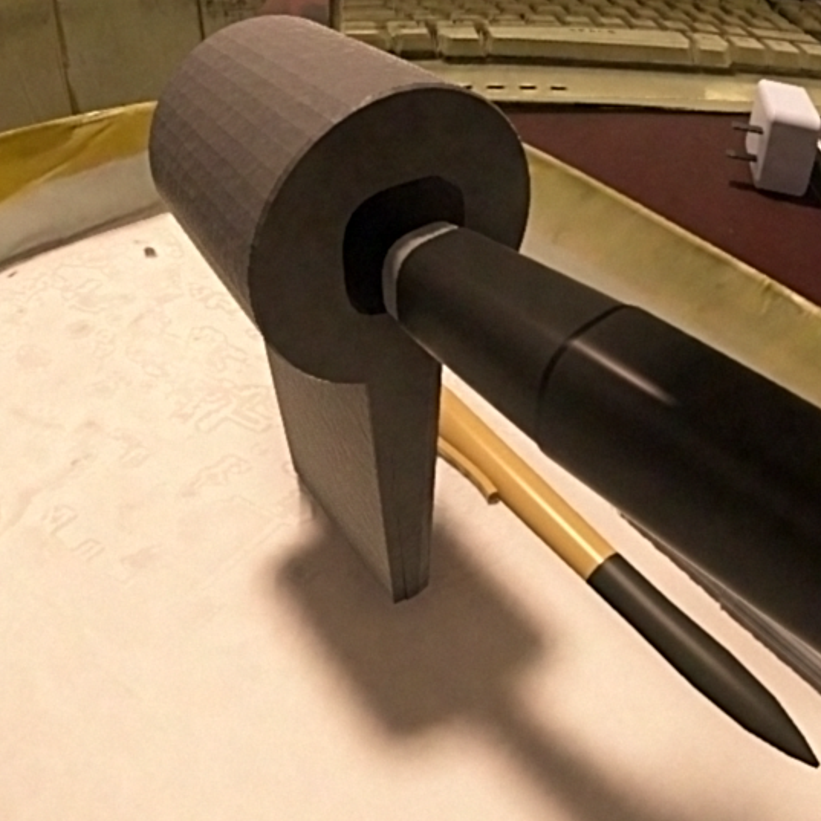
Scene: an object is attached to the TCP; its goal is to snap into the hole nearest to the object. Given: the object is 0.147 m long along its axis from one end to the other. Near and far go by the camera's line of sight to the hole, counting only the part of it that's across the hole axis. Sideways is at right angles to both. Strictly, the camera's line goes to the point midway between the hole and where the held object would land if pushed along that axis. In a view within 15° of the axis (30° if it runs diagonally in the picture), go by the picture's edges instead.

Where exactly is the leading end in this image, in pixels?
x=418, y=267
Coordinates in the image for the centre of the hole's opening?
x=406, y=246
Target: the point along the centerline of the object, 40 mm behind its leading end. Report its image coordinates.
x=717, y=460
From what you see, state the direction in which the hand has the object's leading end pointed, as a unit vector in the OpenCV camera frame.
[-0.66, -0.43, 0.61]
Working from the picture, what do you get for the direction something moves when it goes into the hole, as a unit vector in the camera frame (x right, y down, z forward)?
[-0.59, -0.47, 0.65]
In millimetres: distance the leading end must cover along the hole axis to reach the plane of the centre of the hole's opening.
2 mm
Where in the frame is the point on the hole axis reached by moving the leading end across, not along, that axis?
x=417, y=255
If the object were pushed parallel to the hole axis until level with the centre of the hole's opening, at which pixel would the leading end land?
x=406, y=258
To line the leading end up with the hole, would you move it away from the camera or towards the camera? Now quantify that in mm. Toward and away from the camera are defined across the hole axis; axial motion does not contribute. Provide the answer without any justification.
Towards, 1 mm
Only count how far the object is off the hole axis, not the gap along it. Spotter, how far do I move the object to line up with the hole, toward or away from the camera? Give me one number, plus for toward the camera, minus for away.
+1 mm
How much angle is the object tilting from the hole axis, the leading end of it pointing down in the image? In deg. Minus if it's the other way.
4.8
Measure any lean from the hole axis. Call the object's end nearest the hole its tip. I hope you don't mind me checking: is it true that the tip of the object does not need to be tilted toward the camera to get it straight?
Yes
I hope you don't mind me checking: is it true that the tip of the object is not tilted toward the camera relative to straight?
No
